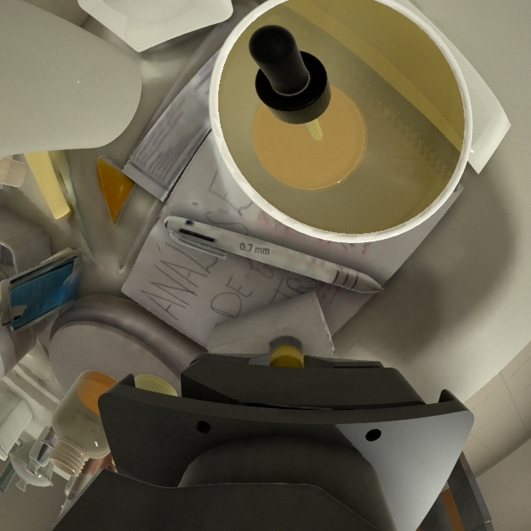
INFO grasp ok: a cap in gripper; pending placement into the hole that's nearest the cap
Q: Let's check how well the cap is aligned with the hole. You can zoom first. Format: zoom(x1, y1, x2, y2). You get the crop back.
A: zoom(240, 300, 340, 400)
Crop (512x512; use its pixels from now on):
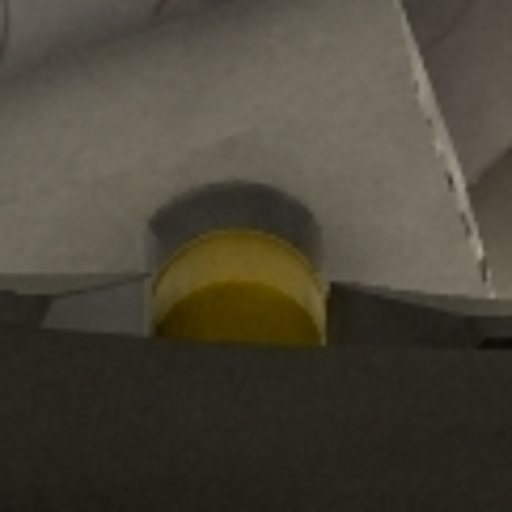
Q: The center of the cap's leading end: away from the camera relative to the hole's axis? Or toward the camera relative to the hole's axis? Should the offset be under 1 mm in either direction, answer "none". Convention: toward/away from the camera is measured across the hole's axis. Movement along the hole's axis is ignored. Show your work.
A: Leading end at [236, 315], hole at [231, 254]
Gap along the axis ≈ 7.2 mm
Pushed straight in, it lands at [235, 276]
Its miss has a component of 21.8 px away from the camera
Scale that way ≈ 6.06 px/mm
Offset = 21.8 / 6.06 = 3.6 mm
=> Away
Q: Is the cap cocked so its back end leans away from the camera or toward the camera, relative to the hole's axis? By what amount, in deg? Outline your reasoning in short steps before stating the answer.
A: Leading end at [236, 315]
10 mm back along its center line: [236, 340]
If it were straight, that would be at [239, 373]
The difference has a component of 26.6 px toward the camera
At about 6.15 px/mm, that's 26.6 / 6.15 = 4.3 mm
Its back end leans asin(4.3 / 10) = 25° that way, so its leading end points away from the camera
=> Toward, 25°
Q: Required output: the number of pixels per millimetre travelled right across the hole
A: 8.1
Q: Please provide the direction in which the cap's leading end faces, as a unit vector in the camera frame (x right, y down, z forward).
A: [0.07, 0.05, 1.00]
